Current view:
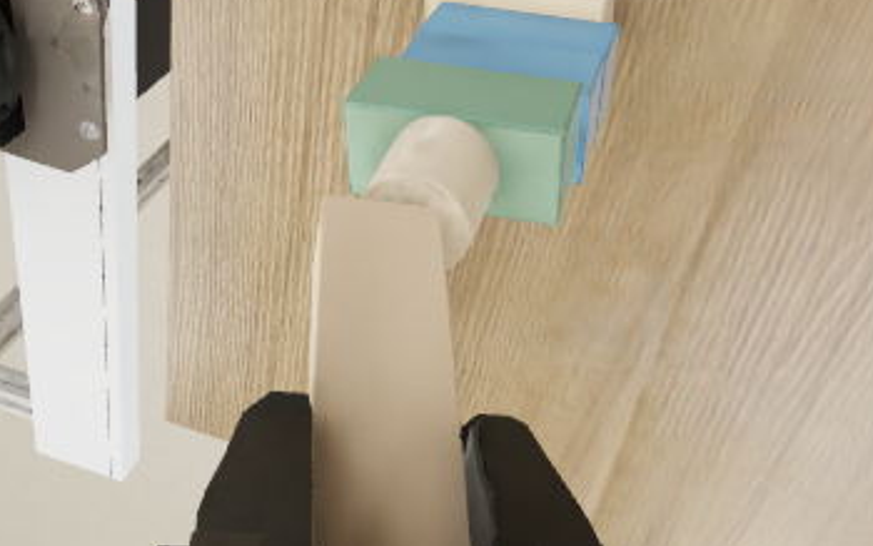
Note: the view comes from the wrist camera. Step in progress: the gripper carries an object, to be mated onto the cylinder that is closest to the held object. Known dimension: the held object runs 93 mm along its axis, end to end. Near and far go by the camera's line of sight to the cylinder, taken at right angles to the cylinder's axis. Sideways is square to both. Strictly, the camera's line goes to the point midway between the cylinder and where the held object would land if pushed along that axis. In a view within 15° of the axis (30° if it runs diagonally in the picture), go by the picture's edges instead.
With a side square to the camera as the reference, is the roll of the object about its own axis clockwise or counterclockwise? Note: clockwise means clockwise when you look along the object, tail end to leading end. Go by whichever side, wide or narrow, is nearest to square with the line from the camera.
Clockwise
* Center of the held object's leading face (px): [375, 232]
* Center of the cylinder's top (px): [412, 227]
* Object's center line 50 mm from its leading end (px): [382, 380]
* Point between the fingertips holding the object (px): [382, 443]
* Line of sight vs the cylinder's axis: 39°
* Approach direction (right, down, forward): [0.25, -0.55, 0.80]
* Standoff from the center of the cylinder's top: 8.3 mm
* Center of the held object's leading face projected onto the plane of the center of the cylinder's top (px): [387, 213]
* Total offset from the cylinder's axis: 7.1 mm
